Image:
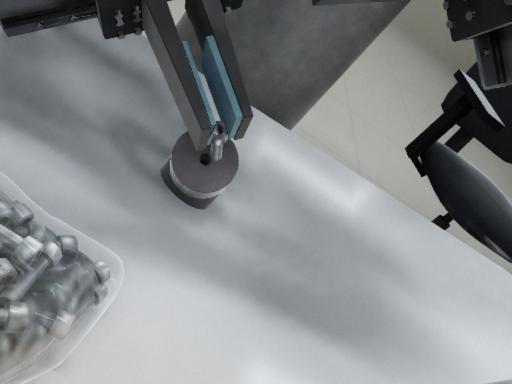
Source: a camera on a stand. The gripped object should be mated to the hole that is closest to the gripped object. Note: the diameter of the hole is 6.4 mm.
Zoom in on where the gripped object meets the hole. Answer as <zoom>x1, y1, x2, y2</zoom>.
<zoom>150, 100, 250, 200</zoom>
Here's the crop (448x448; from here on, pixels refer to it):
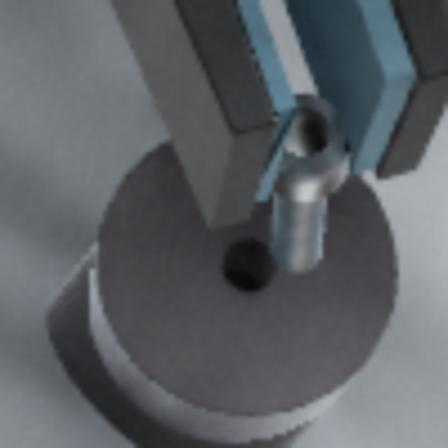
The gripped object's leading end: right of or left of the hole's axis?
Right
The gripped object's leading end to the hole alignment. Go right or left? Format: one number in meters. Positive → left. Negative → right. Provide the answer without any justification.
0.0037
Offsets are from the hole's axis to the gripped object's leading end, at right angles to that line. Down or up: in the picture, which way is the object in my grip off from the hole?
down
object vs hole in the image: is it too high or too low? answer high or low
low
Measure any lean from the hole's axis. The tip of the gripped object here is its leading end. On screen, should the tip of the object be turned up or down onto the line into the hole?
up
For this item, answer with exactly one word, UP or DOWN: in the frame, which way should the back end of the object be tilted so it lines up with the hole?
DOWN
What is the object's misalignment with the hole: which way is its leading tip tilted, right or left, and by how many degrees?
Right, 5 degrees
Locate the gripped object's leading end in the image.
[296, 252]
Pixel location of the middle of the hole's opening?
[249, 265]
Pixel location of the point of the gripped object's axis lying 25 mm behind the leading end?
[304, 136]
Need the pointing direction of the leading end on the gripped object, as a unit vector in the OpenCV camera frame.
[-0.10, 0.40, 0.91]
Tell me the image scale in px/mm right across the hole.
8.7
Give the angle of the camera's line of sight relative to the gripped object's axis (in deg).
28 deg
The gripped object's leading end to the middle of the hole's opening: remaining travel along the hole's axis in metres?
Unclear when looking along the axis: probably 0.0070 to 0.0360 m. A side view would help.
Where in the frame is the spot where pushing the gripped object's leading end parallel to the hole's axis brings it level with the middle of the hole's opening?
[280, 280]
